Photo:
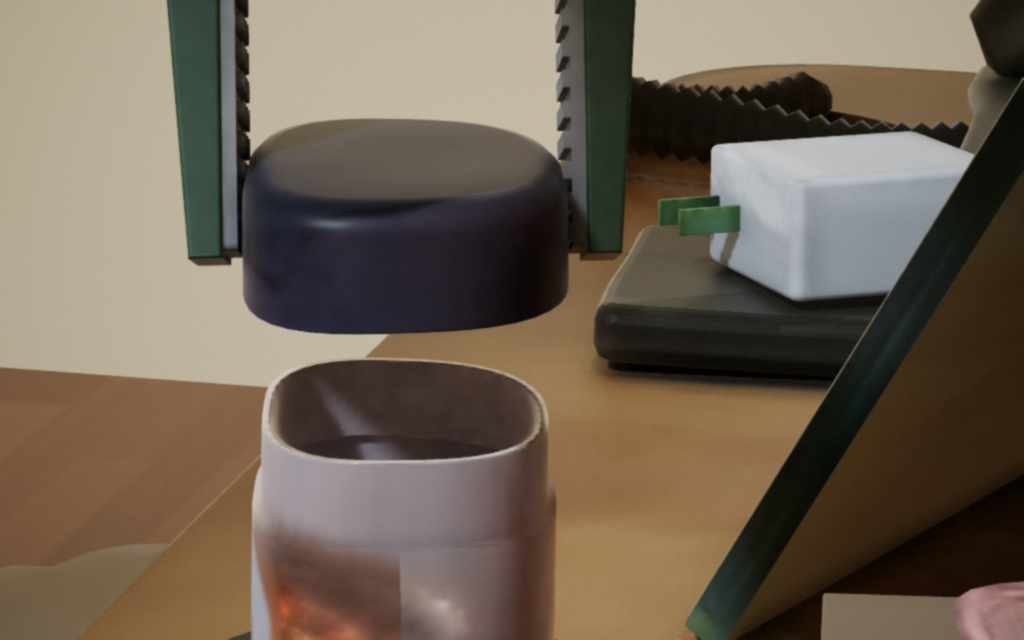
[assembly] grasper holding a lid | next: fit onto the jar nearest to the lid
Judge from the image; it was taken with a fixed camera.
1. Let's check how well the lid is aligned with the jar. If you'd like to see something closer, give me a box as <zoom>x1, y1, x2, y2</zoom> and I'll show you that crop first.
<zoom>160, 40, 650, 530</zoom>
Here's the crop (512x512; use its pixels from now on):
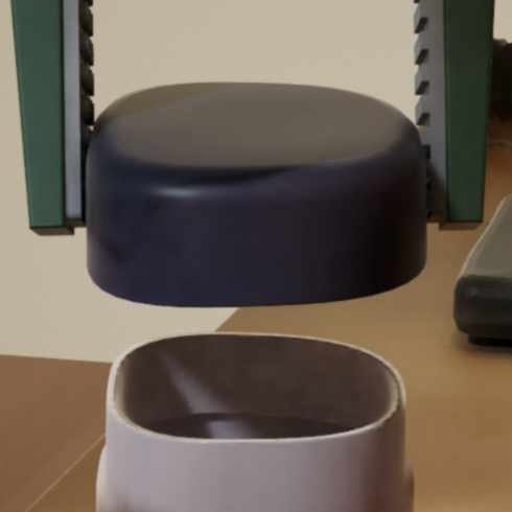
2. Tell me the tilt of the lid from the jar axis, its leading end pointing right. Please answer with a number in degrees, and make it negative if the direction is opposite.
0
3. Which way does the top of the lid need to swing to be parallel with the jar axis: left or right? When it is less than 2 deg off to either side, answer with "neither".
neither
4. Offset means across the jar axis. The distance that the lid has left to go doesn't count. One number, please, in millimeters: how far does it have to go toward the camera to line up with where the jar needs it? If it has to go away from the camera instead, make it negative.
-4.2 mm
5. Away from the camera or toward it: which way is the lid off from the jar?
toward
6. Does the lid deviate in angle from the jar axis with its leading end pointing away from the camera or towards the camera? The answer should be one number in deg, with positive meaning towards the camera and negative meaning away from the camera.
0
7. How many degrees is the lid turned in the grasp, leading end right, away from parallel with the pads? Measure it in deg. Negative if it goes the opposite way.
-1
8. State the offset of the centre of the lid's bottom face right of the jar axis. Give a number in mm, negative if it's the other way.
-0.1
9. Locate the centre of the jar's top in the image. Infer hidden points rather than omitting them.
(256, 383)
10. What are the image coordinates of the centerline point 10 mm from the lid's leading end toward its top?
(257, 177)
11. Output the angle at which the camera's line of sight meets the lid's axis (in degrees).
76
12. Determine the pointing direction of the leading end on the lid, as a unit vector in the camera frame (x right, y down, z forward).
[-0.01, 0.97, 0.26]
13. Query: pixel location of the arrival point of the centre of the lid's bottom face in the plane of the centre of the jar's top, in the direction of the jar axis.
(256, 392)
